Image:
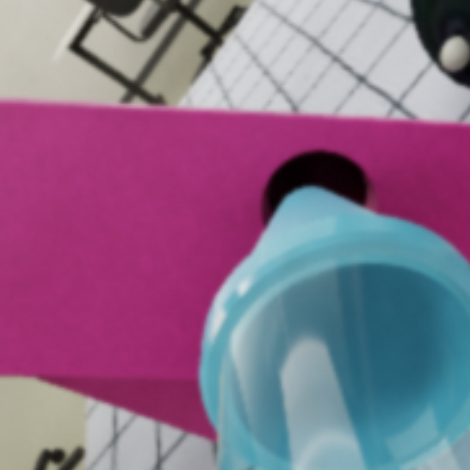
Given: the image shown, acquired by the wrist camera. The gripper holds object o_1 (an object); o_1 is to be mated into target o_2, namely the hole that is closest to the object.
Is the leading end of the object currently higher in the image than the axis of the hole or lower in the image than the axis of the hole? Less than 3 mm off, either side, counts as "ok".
ok
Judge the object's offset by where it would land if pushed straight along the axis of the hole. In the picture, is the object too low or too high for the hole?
It's too low in the picture.
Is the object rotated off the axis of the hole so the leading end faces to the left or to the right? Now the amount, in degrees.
Left, 6°
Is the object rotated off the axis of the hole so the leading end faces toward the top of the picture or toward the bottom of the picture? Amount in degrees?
Up, 11°
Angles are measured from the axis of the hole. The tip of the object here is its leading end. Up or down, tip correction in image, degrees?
Down 11°
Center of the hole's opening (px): (319, 209)
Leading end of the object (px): (309, 216)
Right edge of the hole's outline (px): (377, 208)
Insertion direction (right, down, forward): [-0.05, -0.23, 0.97]
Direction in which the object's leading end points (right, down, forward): [-0.15, -0.41, 0.90]
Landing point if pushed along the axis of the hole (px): (309, 214)
